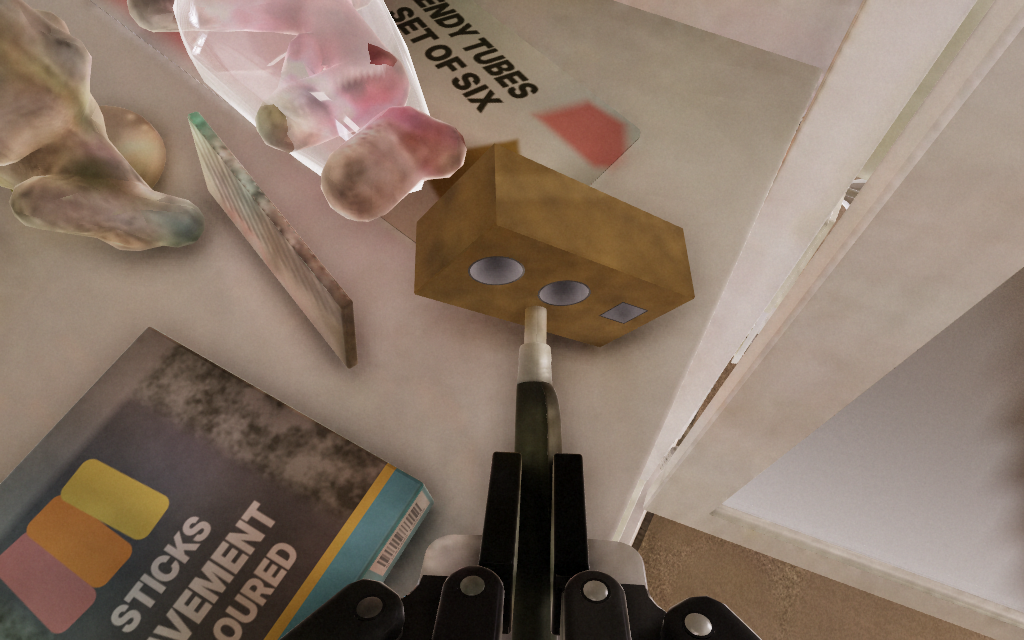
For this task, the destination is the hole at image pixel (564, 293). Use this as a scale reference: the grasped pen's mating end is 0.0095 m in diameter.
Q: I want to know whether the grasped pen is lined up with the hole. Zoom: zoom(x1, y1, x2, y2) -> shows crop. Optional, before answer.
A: zoom(450, 250, 630, 430)
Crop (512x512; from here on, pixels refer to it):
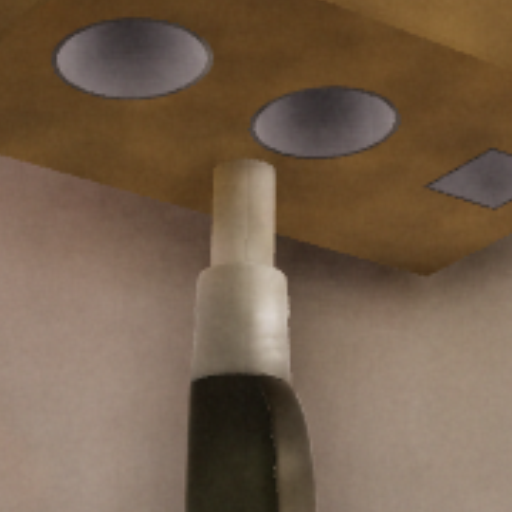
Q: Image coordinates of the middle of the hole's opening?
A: [324, 124]
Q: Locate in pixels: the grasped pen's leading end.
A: [244, 168]
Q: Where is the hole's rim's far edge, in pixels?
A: [325, 156]
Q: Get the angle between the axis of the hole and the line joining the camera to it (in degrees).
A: 62
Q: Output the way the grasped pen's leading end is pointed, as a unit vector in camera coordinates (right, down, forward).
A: [0.02, -0.94, 0.35]
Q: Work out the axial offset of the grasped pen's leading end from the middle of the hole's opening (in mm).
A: 2.3
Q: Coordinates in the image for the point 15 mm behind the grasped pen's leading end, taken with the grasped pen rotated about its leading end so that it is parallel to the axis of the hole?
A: [252, 307]
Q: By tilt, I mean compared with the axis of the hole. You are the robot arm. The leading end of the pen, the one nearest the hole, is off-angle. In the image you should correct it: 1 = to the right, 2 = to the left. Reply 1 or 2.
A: 2
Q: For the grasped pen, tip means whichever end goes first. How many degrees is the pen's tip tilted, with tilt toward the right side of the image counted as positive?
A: 3°
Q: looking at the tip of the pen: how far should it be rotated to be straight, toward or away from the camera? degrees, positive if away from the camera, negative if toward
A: +6°
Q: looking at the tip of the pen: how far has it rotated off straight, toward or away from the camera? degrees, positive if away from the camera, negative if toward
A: -6°
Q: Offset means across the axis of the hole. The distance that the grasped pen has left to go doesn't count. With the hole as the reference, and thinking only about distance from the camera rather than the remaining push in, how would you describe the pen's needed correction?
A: Closer to the camera
